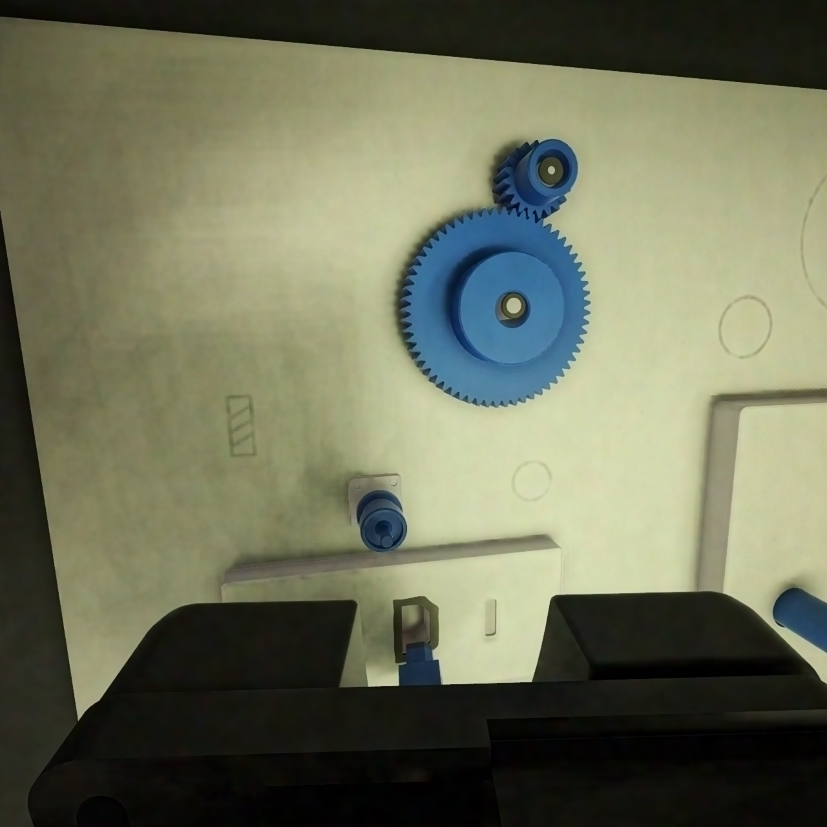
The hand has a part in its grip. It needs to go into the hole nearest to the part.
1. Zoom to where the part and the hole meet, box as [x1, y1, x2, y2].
[360, 590, 480, 710]
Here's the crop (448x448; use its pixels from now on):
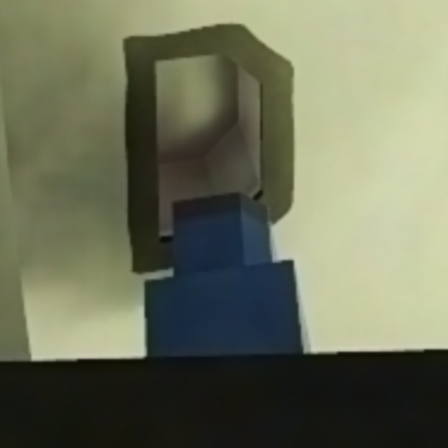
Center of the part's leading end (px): (233, 269)
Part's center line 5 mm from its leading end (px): (236, 316)
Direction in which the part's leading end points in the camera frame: [-0.03, -0.29, 0.96]
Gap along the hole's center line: 9.4 mm
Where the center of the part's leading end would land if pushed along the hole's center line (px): (213, 202)
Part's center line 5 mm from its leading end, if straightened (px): (245, 309)

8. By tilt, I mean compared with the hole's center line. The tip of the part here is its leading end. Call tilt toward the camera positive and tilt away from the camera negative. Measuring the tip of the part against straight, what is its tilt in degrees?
+5°

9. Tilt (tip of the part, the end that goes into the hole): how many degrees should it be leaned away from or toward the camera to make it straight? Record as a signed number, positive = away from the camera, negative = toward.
5°

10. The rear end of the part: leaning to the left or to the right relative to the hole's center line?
Left

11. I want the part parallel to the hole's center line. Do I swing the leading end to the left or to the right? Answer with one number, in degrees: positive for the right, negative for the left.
-11

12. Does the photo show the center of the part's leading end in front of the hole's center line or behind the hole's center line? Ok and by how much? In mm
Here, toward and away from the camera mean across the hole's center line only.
5.5 mm behind
